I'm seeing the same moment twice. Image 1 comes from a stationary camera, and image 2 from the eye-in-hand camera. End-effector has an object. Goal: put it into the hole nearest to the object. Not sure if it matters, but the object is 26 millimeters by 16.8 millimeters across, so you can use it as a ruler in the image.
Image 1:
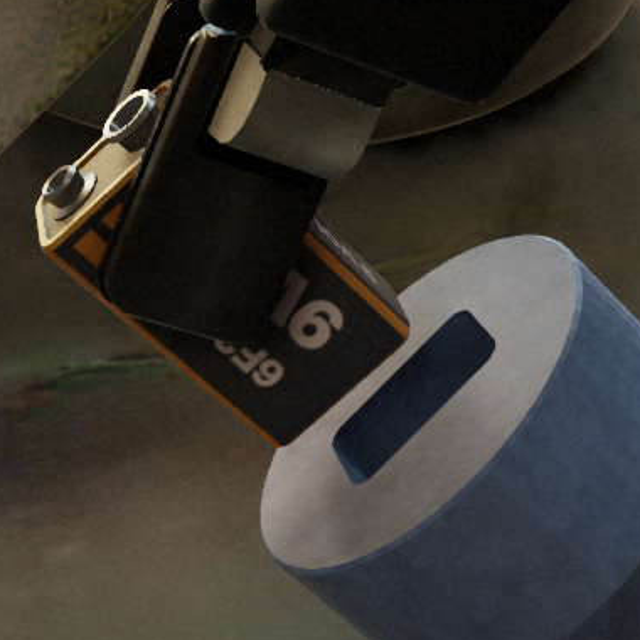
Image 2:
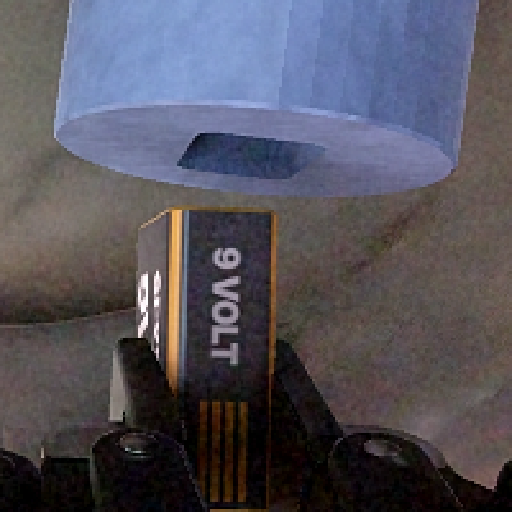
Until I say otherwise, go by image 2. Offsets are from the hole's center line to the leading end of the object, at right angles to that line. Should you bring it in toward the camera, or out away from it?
In toward the camera
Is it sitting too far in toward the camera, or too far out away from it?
Too far out away from it
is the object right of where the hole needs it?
no
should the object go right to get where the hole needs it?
yes
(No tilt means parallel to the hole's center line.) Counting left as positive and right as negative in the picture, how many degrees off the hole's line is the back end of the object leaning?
-6°
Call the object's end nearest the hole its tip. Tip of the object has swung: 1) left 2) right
1
